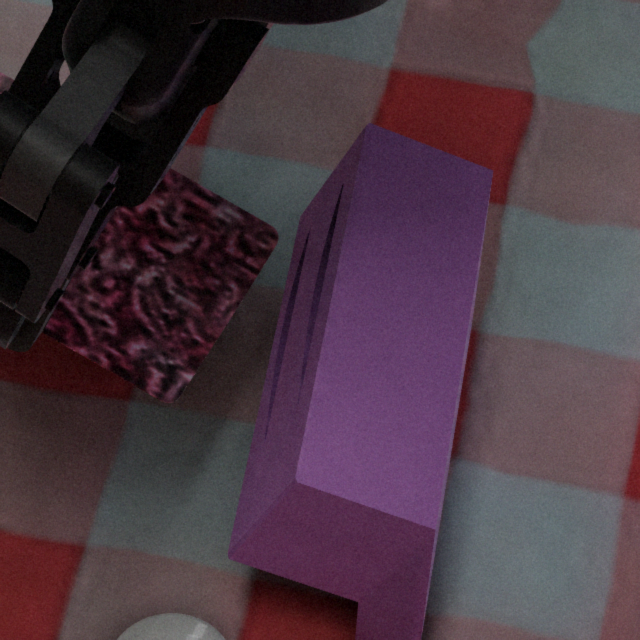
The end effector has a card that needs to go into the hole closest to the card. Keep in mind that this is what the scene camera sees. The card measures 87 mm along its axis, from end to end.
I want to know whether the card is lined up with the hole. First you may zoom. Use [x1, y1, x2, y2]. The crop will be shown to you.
[0, 130, 390, 520]
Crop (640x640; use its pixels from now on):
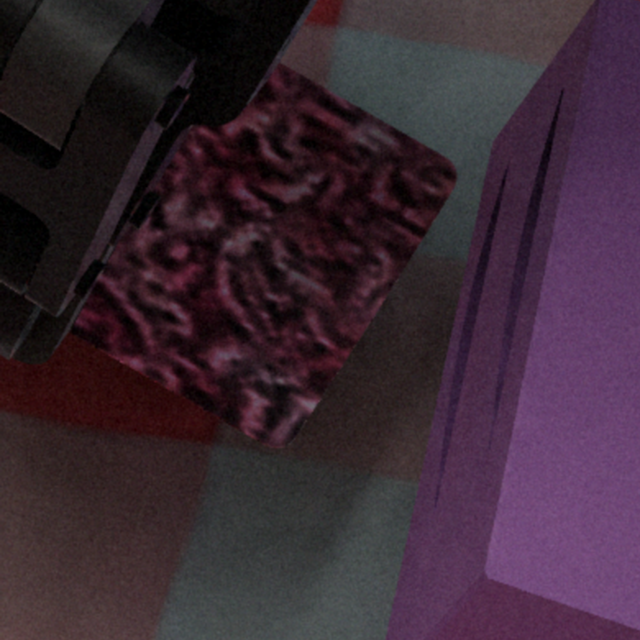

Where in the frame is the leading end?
x=374, y=313

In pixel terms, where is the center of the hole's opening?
x=465, y=342

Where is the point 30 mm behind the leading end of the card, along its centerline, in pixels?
x=186, y=206

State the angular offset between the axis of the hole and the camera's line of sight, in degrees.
78 degrees

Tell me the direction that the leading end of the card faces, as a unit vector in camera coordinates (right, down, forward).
[0.87, 0.50, -0.03]

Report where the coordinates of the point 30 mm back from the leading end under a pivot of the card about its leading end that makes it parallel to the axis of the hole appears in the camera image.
x=171, y=240

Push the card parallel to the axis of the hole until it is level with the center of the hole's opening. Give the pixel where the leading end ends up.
x=463, y=345

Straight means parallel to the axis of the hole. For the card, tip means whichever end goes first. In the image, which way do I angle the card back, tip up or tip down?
Tip up

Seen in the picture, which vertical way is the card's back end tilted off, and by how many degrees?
Up, 10°

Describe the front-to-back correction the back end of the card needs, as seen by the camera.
Leaning toward the camera

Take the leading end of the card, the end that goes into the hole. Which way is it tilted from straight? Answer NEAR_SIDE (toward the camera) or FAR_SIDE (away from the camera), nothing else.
NEAR_SIDE
